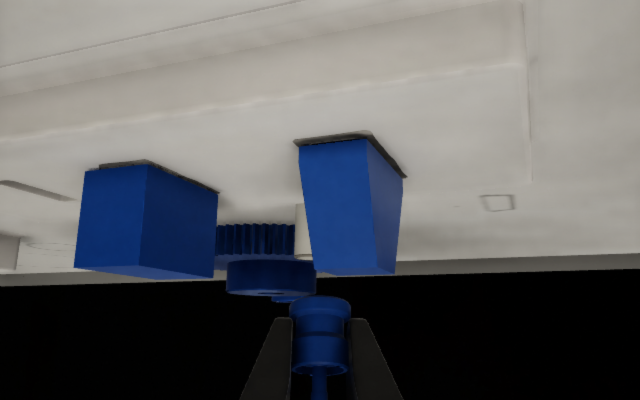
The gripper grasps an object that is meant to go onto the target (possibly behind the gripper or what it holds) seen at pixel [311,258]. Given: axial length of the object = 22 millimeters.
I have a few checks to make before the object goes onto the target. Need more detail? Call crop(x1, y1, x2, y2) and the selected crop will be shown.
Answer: crop(210, 180, 410, 380)
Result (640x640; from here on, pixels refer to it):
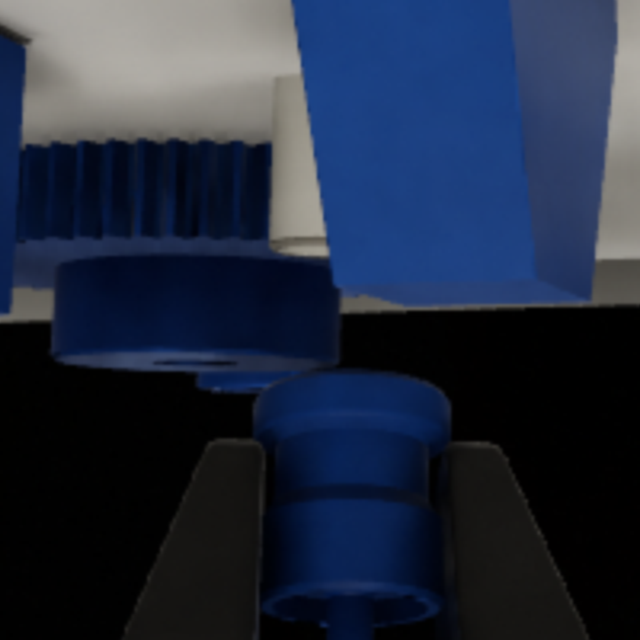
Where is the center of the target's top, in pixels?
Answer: x=324, y=251
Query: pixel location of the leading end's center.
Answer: x=352, y=399
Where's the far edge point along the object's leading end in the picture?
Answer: x=351, y=428
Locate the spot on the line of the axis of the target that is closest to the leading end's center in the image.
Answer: x=321, y=398
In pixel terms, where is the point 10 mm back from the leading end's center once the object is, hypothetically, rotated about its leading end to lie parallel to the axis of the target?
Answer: x=350, y=539
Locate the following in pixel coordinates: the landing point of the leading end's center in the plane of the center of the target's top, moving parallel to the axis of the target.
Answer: x=354, y=252
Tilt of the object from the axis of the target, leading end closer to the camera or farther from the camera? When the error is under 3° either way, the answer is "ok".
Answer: farther
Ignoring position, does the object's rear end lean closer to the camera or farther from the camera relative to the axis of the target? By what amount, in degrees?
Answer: 15° closer
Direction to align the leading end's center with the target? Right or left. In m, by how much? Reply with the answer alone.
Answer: 0.0023 m left
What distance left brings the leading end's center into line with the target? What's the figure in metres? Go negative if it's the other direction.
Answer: 0.0023
